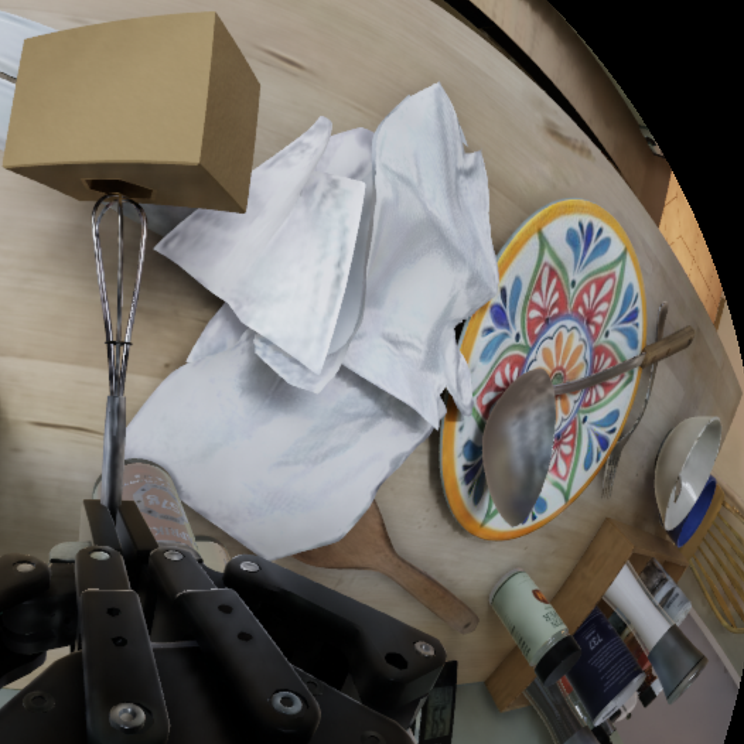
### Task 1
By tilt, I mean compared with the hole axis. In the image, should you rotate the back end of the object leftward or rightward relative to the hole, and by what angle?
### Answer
Leftward, 8°
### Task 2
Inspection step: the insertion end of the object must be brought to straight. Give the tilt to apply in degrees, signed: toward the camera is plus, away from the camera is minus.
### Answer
7°
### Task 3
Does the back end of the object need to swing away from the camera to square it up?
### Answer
Yes
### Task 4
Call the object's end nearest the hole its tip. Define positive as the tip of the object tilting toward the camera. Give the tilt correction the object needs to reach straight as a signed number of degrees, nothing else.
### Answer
7
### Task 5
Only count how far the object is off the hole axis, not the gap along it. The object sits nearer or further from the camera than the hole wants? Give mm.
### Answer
Further, 3 mm.
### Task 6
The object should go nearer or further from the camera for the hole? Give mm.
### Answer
Nearer, 3 mm.
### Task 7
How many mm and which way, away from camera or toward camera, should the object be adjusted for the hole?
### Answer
3 mm toward the camera.
